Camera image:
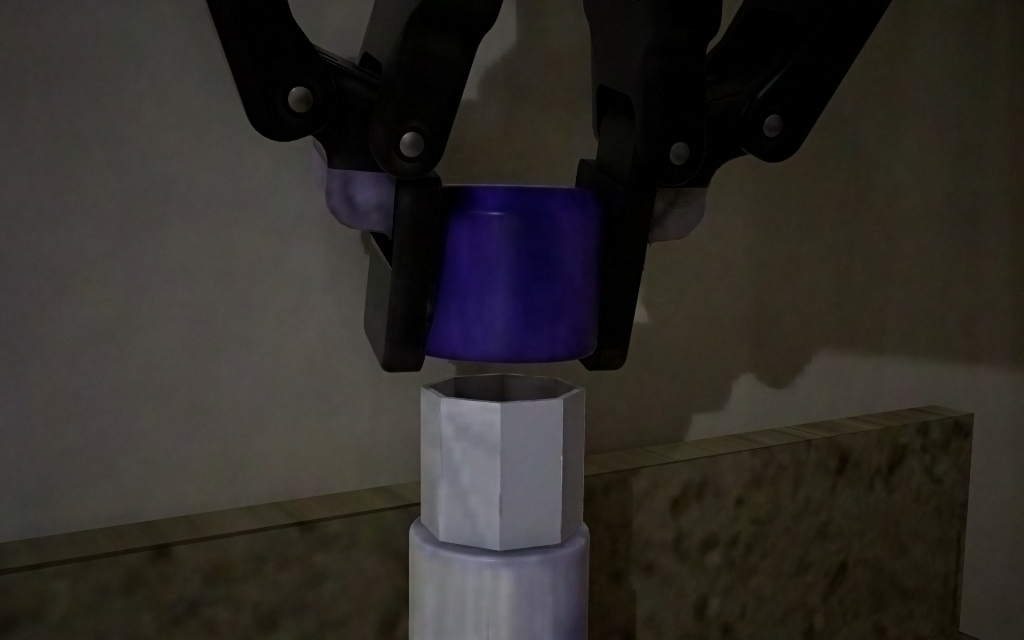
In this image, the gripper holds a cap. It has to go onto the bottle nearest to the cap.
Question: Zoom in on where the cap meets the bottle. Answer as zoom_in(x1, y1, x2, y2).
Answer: zoom_in(310, 90, 690, 470)
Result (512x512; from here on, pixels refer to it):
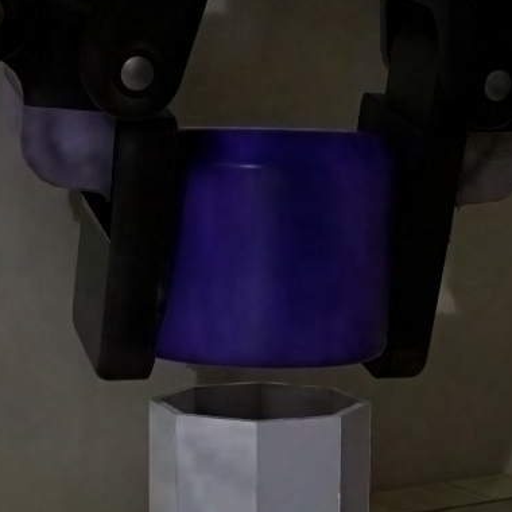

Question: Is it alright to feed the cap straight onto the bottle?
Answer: Yes. It's lined up and straight, so guide it straight on.

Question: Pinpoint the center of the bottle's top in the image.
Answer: (258, 400)

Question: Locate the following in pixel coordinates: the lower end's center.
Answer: (257, 352)

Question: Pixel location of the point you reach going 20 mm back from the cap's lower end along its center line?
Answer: (260, 211)

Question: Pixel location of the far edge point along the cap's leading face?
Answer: (258, 336)

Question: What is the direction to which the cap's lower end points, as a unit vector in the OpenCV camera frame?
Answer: [-0.02, 0.99, 0.11]

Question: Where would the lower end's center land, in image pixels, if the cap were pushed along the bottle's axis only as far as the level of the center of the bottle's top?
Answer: (257, 400)

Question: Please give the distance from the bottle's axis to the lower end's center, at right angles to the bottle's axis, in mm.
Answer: 0.4
